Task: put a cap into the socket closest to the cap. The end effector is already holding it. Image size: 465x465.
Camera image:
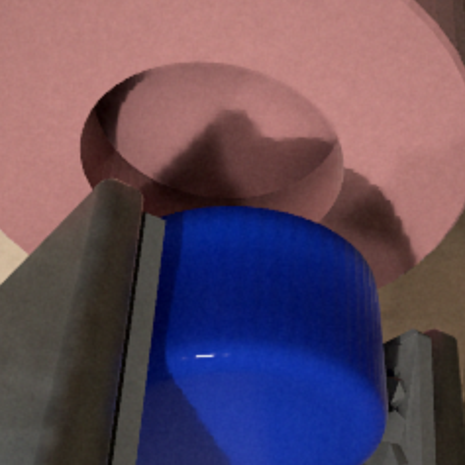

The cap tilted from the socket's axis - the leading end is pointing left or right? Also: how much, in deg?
Left, 4 degrees
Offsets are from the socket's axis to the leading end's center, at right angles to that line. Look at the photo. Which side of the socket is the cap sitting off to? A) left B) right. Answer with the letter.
B
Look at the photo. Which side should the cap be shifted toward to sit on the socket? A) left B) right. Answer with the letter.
A
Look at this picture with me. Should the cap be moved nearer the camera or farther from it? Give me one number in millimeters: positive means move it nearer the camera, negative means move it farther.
-1.3 mm
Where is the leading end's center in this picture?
(233, 304)
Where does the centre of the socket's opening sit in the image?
(212, 168)
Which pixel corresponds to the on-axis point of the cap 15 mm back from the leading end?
(233, 424)
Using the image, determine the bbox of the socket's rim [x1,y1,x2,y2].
[80, 61, 344, 253]
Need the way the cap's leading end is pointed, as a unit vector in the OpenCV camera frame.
[-0.03, -0.83, 0.55]
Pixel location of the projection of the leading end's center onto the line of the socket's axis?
(196, 307)
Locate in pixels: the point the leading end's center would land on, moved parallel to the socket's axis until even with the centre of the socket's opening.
(245, 164)
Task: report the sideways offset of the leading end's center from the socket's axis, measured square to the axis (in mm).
4.1 mm
